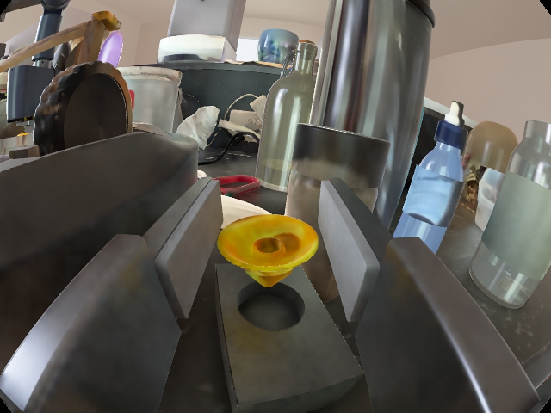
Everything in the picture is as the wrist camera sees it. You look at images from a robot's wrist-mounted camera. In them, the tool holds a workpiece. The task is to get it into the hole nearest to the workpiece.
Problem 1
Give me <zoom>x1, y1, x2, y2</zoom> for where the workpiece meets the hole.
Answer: <zoom>200, 210, 350, 360</zoom>
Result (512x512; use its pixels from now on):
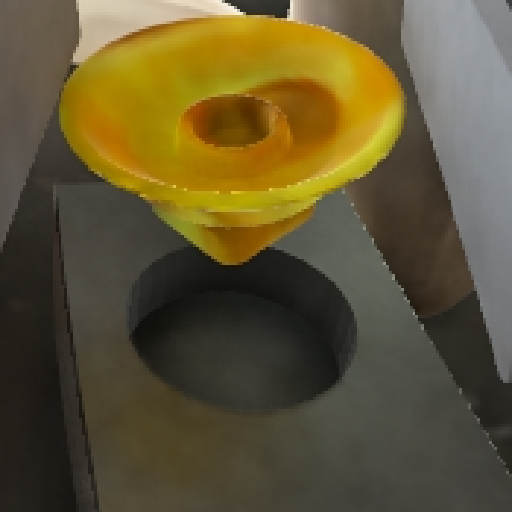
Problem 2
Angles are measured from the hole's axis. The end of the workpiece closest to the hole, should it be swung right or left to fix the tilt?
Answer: It should be swung left.
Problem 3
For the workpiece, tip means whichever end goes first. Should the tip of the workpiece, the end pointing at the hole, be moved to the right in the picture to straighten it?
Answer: No
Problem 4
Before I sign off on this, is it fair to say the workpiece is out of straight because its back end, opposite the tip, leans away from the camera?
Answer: No
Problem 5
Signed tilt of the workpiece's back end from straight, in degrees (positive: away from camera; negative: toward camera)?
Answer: -2°
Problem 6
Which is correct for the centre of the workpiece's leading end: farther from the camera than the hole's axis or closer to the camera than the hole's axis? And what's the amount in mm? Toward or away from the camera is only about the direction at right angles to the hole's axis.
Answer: Farther, 3.4 mm
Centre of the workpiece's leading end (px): (233, 211)
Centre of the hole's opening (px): (242, 318)
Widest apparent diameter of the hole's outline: 234 px
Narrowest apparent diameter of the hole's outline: 166 px
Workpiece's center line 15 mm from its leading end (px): (232, 106)
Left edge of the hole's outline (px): (127, 295)
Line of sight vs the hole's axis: 44 degrees
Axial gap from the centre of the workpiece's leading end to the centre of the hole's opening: 14.2 mm
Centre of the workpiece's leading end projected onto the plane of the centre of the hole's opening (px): (219, 295)
